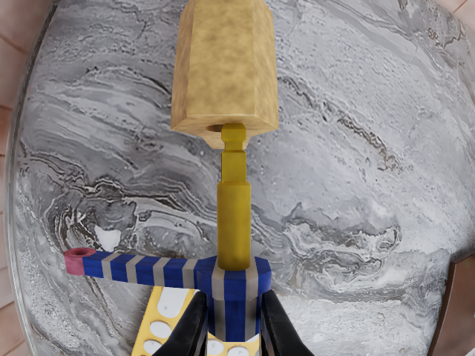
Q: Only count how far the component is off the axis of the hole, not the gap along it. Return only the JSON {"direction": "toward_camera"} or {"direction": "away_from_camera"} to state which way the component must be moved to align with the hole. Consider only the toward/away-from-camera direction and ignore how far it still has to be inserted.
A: {"direction": "away_from_camera"}

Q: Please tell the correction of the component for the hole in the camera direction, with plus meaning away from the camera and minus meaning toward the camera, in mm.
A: +10.3 mm

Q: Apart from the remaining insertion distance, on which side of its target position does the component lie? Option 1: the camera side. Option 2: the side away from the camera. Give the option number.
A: 1

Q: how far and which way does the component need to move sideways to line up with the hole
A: 3.8 mm left

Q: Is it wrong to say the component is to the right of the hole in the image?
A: No
